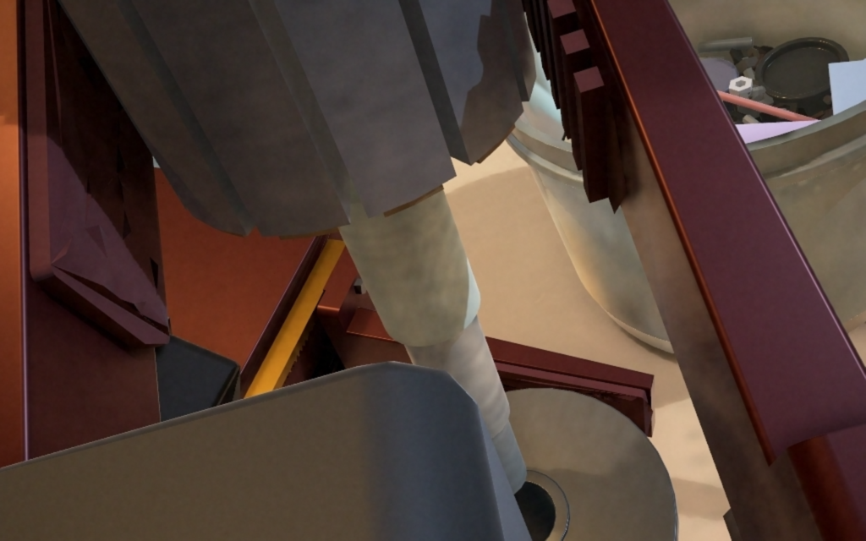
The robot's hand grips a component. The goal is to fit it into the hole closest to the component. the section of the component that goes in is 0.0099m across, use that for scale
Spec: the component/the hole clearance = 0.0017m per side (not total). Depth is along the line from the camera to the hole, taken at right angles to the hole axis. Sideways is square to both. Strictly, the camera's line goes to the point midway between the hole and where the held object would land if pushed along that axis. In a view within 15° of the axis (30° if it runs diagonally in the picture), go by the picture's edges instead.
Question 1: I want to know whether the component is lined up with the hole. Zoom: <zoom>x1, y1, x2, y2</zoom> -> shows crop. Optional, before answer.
<zoom>420, 371, 590, 541</zoom>
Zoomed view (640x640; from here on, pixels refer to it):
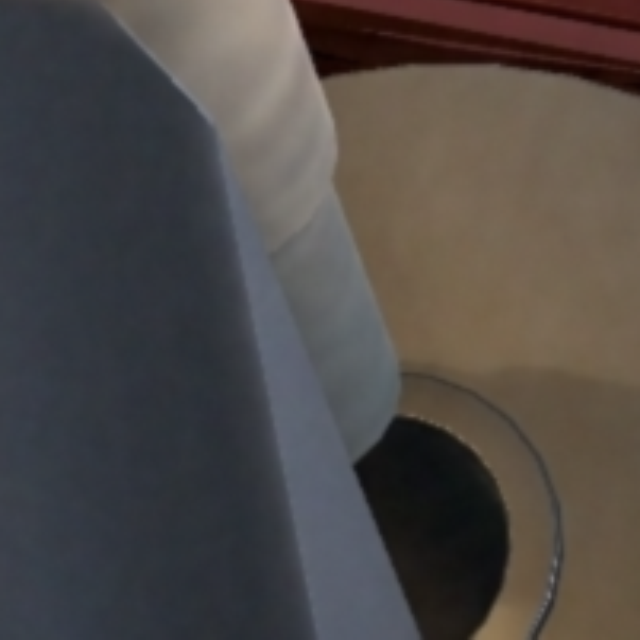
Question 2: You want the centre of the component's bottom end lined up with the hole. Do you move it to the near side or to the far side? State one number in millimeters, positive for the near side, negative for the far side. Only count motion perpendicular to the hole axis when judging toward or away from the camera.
7
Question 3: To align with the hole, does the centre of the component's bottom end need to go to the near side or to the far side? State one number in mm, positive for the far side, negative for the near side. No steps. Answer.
-7
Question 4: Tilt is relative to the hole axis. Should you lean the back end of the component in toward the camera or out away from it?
toward
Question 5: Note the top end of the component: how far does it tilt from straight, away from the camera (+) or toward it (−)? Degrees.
3°
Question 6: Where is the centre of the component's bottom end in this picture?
(304, 404)
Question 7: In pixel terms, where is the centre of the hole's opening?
(364, 550)
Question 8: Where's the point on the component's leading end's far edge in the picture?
(258, 332)
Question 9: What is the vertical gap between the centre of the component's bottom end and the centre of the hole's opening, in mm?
3 mm
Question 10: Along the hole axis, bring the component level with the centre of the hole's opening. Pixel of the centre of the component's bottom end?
(319, 428)
